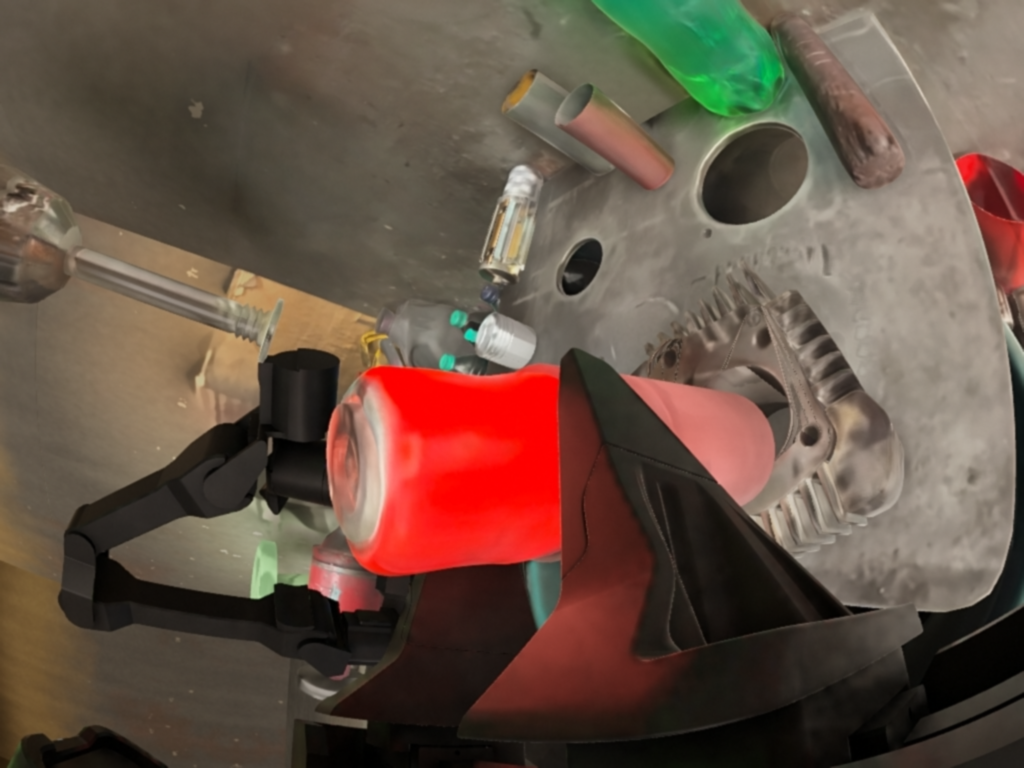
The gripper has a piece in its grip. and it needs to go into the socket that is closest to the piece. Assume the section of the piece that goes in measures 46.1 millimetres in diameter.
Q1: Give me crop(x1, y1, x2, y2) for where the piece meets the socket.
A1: crop(290, 90, 870, 670)
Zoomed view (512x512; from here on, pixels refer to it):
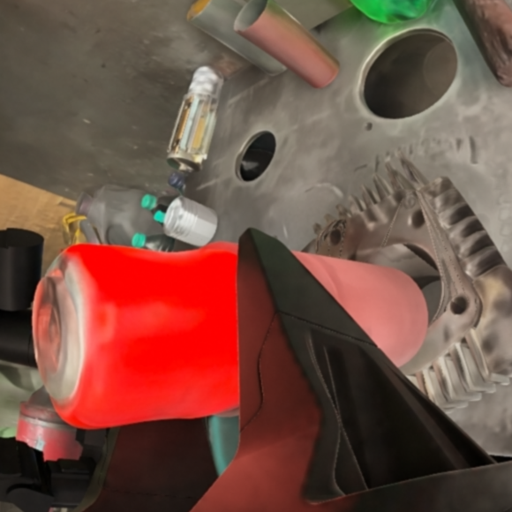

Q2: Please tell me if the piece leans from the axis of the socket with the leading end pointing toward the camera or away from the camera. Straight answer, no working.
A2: Away

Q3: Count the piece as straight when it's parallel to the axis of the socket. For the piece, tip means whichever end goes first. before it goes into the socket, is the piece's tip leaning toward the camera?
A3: no

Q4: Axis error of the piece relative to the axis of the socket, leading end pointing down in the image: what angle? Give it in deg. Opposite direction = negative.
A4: -10.3

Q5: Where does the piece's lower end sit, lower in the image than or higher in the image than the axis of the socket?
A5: Lower
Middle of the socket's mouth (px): (393, 292)
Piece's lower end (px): (380, 318)
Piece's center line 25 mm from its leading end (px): (352, 321)
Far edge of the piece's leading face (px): (340, 301)
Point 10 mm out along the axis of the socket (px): (384, 287)
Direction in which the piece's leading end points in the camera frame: [0.80, 0.08, 0.60]
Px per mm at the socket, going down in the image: 2.2
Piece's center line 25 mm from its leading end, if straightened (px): (351, 308)
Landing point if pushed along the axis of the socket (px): (388, 321)
